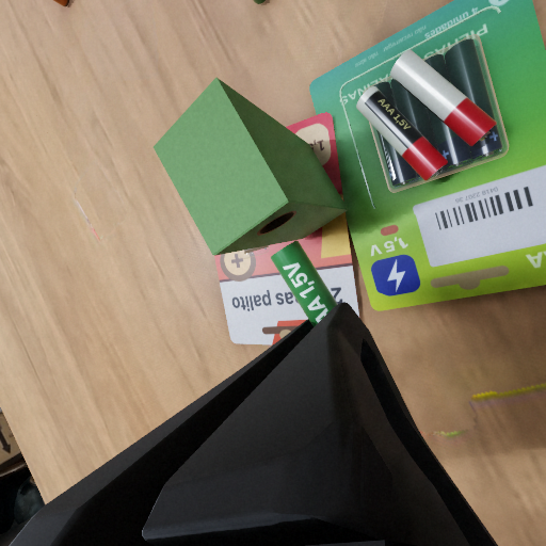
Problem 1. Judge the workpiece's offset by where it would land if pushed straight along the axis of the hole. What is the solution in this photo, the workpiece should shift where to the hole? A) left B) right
B
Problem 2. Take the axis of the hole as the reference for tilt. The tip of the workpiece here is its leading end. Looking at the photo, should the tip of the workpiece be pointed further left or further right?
It should be pointed further right.
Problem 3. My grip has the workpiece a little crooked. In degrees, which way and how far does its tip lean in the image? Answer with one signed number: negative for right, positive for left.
2°
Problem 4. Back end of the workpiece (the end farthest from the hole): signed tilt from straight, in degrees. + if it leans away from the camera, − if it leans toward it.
5°
